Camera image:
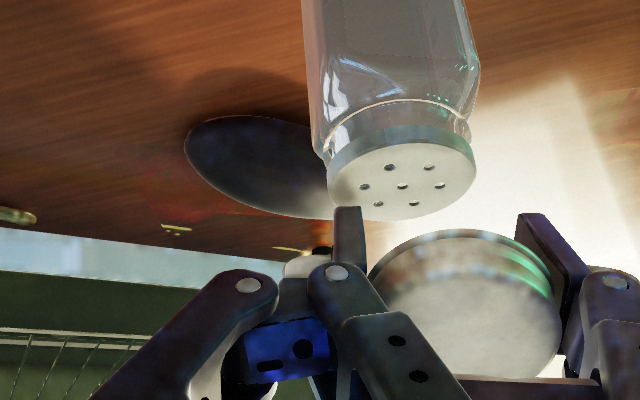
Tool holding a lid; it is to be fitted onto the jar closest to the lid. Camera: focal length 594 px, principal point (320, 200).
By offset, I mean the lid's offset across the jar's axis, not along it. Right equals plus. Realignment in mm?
-7.4 mm
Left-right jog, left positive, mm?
7.4 mm
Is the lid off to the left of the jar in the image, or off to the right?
It's off to the right.
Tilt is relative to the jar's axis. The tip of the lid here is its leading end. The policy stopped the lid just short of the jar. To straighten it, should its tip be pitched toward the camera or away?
Its tip should be pitched toward the camera.
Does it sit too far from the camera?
No.
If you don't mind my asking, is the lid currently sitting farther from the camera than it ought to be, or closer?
closer
